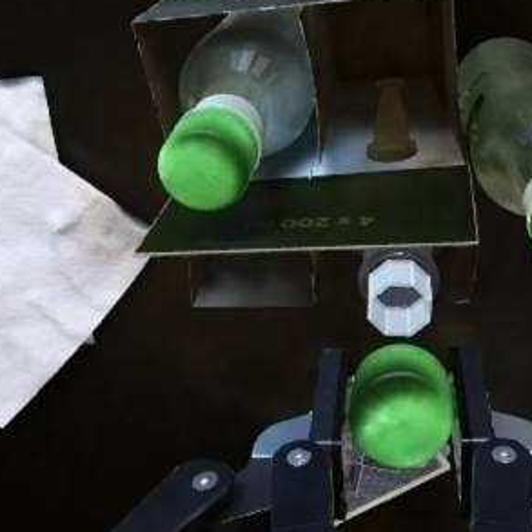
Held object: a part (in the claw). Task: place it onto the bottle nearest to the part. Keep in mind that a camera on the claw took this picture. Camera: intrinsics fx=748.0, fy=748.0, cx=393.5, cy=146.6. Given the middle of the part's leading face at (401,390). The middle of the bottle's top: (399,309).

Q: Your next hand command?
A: Swing the part's back end 15° away from the viewer, pivoting on its leading end. Move the part 2 mm toward the viewer. Then slide it straight on.

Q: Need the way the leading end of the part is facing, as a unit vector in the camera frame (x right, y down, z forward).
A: [0.00, -0.11, 0.99]

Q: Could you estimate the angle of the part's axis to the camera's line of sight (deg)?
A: 24°

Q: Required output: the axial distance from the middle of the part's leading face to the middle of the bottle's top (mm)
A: 35 mm

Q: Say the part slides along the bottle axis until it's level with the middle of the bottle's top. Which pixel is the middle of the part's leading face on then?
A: (398,314)

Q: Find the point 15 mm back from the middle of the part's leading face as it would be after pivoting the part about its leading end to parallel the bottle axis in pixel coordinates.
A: (402,432)
